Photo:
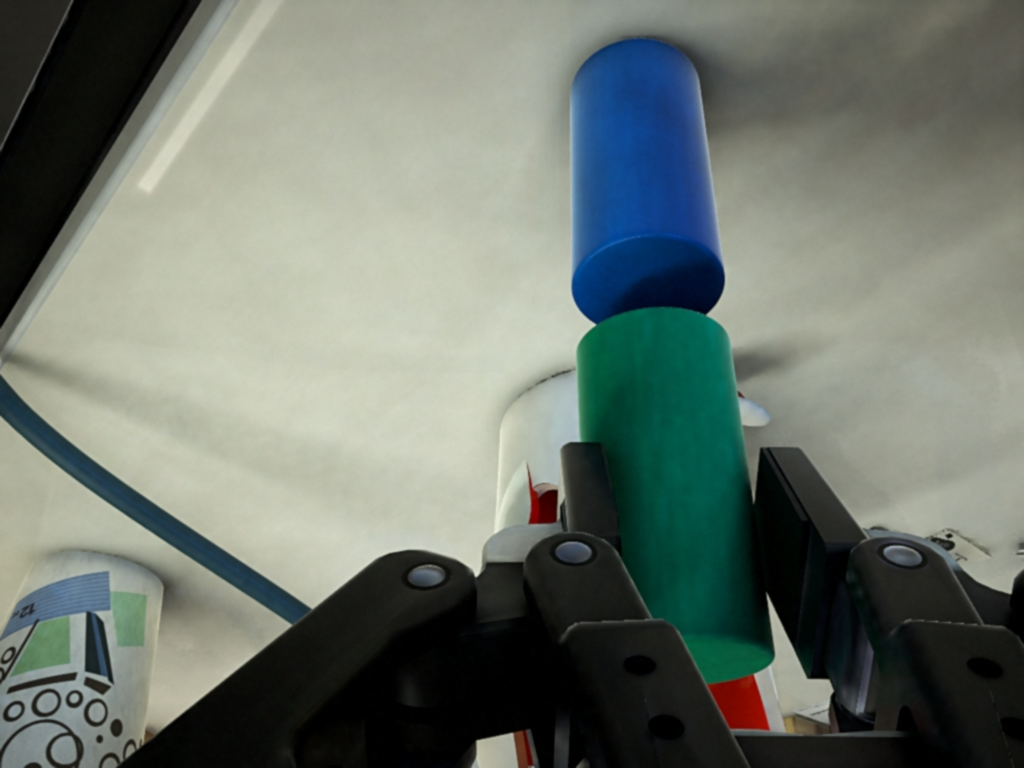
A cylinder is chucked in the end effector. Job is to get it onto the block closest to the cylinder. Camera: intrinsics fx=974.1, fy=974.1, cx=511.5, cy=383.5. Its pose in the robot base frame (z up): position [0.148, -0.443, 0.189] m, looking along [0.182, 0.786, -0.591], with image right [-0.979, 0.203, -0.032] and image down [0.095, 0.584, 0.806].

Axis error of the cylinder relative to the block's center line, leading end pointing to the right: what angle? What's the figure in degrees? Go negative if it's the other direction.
-1
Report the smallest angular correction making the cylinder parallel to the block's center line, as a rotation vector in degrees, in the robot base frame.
[6, 1, 0]
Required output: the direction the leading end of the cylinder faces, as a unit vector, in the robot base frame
[0.02, -0.10, -0.99]
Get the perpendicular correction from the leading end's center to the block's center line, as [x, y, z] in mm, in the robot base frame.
[-0.3, -6.5, 0.0]
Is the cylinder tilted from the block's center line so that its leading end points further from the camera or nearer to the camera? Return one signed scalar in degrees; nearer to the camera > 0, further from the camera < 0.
6
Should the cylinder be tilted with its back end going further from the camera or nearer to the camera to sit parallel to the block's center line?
nearer
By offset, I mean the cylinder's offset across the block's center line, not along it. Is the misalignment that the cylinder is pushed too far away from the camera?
Yes
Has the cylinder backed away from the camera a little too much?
Yes
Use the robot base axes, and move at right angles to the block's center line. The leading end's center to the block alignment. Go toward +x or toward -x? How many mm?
-x, 0.3 mm
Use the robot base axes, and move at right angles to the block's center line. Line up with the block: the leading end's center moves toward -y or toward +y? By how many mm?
-y, 6.5 mm
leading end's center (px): x=652, y=349
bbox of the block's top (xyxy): [571, 235, 725, 337]
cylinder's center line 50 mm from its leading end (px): x=675, y=600
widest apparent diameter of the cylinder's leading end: 155 px
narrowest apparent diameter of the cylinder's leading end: 82 px
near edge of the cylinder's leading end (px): x=649, y=305
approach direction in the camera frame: [0.03, -0.81, 0.59]
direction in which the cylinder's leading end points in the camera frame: [-0.01, -0.86, 0.51]
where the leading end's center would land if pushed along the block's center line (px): x=649, y=311
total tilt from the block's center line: 6°
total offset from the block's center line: 6.5 mm
